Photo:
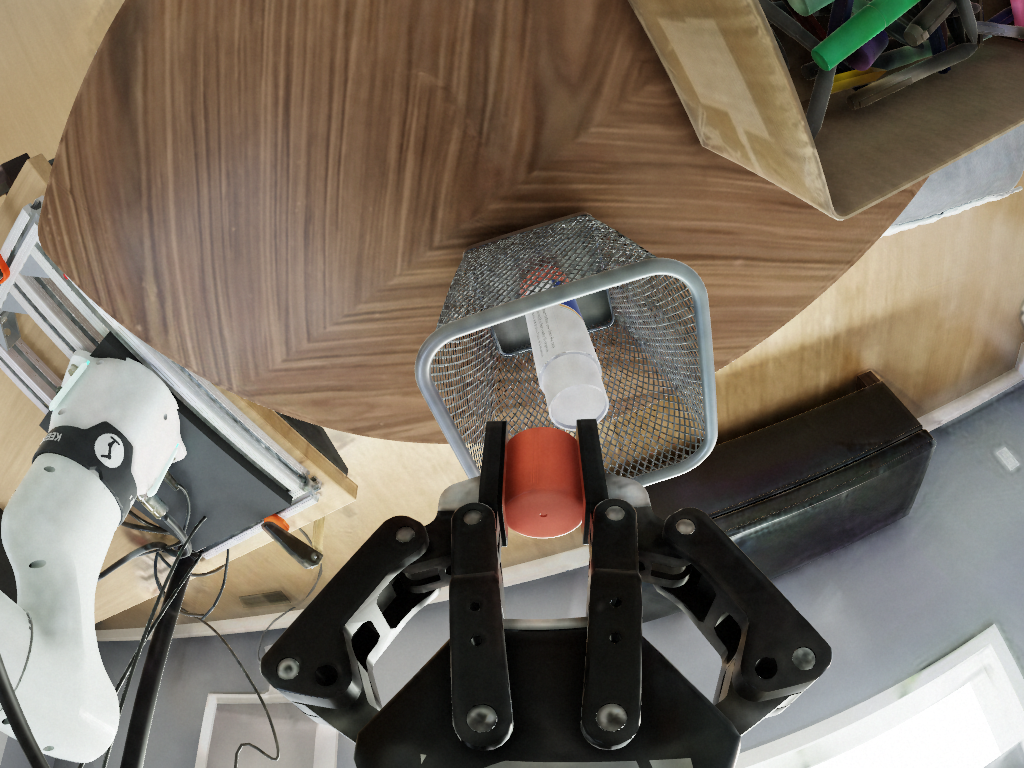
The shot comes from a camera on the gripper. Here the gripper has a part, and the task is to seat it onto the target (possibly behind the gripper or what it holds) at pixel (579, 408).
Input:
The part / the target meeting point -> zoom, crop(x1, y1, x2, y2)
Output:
crop(430, 300, 650, 520)
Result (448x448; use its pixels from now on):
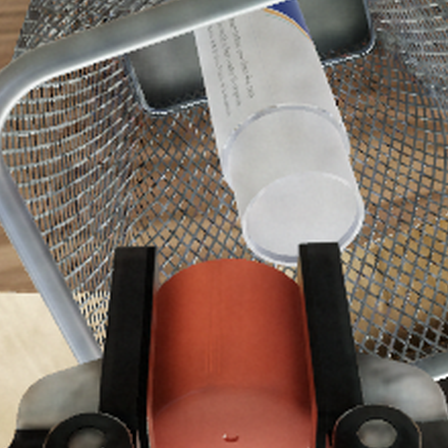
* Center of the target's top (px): [303, 220]
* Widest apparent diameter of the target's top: 123 px
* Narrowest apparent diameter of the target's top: 91 px
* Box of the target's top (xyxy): [242, 171, 364, 266]
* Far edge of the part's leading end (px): [243, 366]
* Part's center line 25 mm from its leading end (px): [231, 434]
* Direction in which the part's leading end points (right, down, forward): [0.03, -0.62, 0.79]
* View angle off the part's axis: 46°
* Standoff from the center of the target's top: 21.7 mm
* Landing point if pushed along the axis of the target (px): [214, 230]
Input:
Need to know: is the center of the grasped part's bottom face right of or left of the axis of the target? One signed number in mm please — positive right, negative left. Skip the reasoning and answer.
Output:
-16.3
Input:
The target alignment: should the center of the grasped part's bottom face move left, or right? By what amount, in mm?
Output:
Right, 16.3 mm
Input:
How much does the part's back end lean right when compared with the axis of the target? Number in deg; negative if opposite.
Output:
-6
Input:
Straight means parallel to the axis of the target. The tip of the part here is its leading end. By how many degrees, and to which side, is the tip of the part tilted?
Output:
6° to the right
